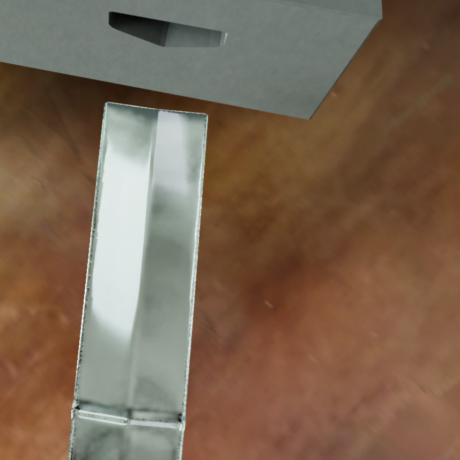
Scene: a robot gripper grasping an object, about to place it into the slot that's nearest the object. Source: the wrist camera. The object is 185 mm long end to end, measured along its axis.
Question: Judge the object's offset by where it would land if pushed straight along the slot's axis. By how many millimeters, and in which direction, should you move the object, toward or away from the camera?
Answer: 2.7 mm toward the camera

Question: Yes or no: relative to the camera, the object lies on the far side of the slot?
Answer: Yes

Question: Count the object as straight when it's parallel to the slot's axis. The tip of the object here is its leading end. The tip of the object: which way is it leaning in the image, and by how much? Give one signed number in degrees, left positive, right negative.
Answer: 4.6°

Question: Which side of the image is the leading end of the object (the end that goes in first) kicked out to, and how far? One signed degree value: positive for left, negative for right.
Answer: 4.6°

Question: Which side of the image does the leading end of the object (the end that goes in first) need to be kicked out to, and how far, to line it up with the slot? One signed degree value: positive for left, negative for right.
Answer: -4.6°

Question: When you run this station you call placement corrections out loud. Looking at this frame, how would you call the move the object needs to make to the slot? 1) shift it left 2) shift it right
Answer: 1

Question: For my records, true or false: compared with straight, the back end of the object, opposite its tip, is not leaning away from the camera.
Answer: True
